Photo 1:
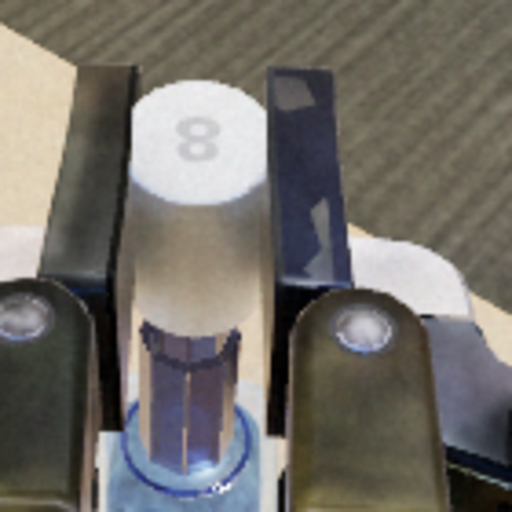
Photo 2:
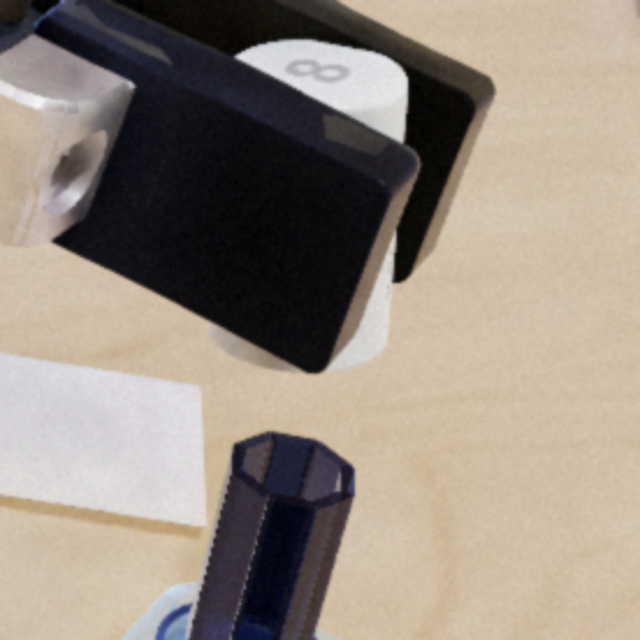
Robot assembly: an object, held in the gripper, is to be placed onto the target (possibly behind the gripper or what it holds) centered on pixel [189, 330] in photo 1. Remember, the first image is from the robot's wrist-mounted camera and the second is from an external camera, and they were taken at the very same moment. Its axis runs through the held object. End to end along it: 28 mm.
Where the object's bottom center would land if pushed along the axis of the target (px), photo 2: (263, 459)
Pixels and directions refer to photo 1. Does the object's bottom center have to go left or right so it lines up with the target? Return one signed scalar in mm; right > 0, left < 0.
0
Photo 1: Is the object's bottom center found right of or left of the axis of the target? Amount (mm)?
0 mm
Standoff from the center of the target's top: 15 mm
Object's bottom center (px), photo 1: (195, 273)
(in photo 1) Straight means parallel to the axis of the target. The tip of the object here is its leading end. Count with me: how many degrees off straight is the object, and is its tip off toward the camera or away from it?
10 degrees, away from the camera.
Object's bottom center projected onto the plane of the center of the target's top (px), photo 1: (192, 350)
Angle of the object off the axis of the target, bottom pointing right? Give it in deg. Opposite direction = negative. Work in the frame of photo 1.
+1
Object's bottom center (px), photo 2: (297, 332)
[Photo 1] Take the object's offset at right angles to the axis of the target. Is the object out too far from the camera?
No
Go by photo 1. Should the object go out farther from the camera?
Yes
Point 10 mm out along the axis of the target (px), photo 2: (316, 388)
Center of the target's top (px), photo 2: (294, 469)
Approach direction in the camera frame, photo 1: [0.00, 0.76, 0.65]
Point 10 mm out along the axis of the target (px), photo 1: (191, 281)
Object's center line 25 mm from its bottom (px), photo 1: (198, 153)
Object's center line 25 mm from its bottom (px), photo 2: (315, 96)
